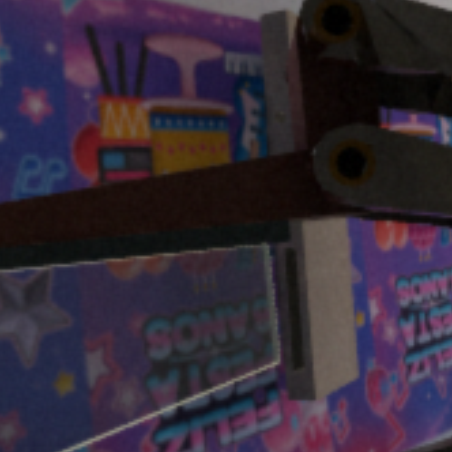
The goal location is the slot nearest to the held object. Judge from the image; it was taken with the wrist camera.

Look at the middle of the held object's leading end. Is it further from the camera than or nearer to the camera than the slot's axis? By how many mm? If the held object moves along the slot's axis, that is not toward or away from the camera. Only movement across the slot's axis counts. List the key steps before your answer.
Leading end at [272, 302], slot at [294, 309]
Gap along the axis ≈ 6.2 mm
Pushed straight in, it lands at [280, 300]
Its miss has a component of 10.9 px further from the camera
Scale that way ≈ 3.1 px/mm
Offset = 10.9 / 3.1 = 3.5 mm
Answer: further, 3.5 mm
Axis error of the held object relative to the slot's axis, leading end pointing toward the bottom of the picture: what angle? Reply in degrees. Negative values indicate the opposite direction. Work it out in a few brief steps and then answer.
Leading end at [272, 302]
50 mm back along its center line: [179, 325]
If it were straight, that would be at [181, 322]
The difference has a component of 2.4 px toward the bottom of the picture
At about 4.34 px/mm, that's 2.4 / 4.34 = 0.6 mm
Its tail end leans asin(0.6 / 50) = 1° that way, so its leading end points toward the top of the picture
Answer: -1
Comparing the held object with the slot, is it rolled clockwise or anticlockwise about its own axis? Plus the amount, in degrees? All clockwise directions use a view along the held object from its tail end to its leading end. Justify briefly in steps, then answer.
Across its leading end, its midline runs from [265, 242] to [278, 362]
Matched to the slot, that would run from [267, 242] to [276, 362]
So it's rolled about 2° anticlockwise
Answer: anticlockwise, 2°
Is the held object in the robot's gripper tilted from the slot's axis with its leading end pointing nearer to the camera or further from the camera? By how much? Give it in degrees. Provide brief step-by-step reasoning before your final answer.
If it were straight, the held object would be seen about 25° from end-on
It's seen about 26° from end-on
Its tail end leans 26 - 25 = 1° further from the camera, so its leading end points nearer to the camera
Answer: nearer, 1°
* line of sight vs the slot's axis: 24°
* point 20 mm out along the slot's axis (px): [265, 317]
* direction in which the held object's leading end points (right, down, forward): [0.46, -0.02, 0.89]
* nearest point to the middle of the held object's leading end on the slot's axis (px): [285, 311]
